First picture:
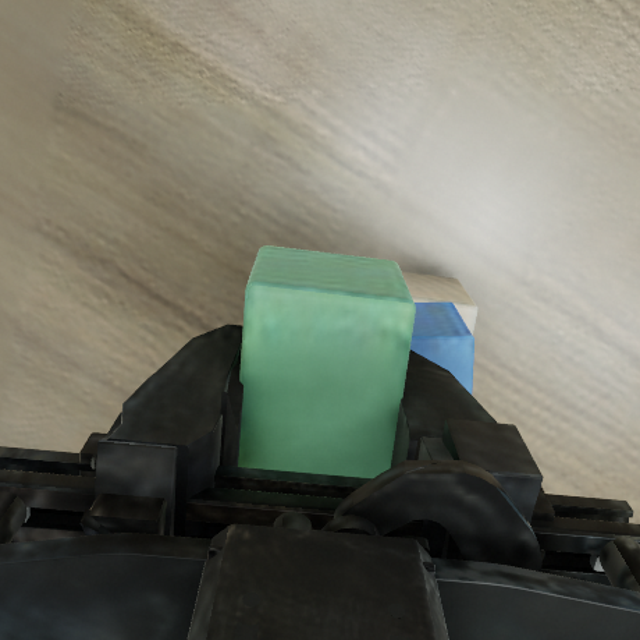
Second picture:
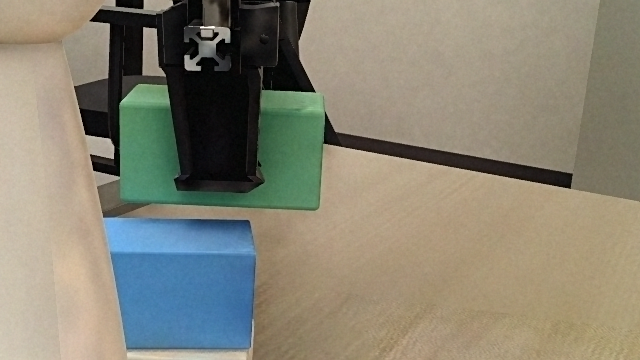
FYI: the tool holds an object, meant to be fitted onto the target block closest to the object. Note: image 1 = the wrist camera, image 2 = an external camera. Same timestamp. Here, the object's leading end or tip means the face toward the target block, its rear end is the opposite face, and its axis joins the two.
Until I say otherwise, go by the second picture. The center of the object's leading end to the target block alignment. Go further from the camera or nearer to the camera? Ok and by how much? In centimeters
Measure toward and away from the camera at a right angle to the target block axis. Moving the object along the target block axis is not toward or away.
2.23 cm nearer

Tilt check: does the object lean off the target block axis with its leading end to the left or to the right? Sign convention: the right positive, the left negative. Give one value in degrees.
1

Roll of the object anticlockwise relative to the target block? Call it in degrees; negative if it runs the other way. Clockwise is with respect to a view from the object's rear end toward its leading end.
-8

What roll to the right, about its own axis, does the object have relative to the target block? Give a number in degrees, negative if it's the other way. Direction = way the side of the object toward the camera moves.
-8

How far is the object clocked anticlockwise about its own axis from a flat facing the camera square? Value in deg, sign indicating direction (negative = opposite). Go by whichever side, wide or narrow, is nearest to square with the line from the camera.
-4

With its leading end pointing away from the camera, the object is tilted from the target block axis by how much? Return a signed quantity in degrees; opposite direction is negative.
0

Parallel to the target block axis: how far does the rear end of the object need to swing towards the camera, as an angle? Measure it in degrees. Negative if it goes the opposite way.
0

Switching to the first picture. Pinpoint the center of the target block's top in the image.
[412, 454]

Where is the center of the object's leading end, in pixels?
[316, 379]

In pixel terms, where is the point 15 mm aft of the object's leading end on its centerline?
[315, 409]

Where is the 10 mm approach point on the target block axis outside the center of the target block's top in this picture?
[417, 476]

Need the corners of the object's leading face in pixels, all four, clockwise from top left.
[259, 243], [400, 257], [366, 501], [240, 490]

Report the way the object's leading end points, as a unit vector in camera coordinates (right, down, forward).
[-0.02, -0.30, 0.95]

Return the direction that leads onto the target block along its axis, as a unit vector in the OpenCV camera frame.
[-0.01, -0.28, 0.96]

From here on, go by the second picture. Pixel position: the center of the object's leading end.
[224, 192]

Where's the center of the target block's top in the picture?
[149, 233]

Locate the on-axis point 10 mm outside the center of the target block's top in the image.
[150, 199]

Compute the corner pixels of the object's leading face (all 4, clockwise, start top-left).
[136, 175], [318, 183], [321, 212], [119, 203]

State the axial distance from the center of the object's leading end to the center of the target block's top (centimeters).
0.56

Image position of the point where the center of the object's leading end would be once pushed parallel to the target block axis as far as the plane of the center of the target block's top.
[223, 210]

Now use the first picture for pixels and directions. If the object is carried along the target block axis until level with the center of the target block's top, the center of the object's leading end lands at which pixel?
[316, 370]
